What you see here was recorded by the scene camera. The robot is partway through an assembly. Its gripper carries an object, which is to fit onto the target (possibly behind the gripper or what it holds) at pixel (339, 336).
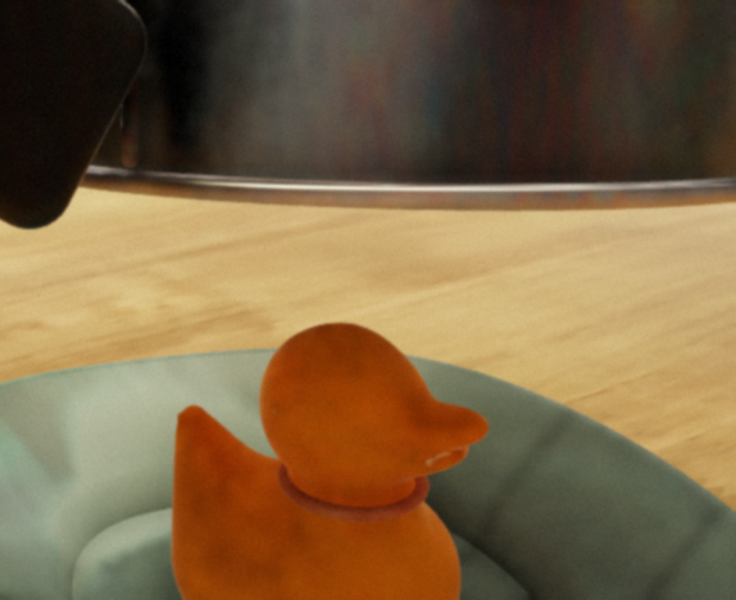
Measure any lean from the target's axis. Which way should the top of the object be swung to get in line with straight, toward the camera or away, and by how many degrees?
Toward the camera, 8°
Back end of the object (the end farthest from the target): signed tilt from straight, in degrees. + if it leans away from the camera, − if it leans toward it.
8°
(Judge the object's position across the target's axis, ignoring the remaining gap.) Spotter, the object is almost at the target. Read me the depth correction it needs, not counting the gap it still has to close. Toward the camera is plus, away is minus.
+4.1 mm
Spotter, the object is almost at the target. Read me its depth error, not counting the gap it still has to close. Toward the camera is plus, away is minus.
-4.1 mm
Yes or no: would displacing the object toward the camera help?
Yes
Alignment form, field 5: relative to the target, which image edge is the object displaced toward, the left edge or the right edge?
Right edge
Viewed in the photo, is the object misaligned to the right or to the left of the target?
Right
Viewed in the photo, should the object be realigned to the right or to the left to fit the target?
Left
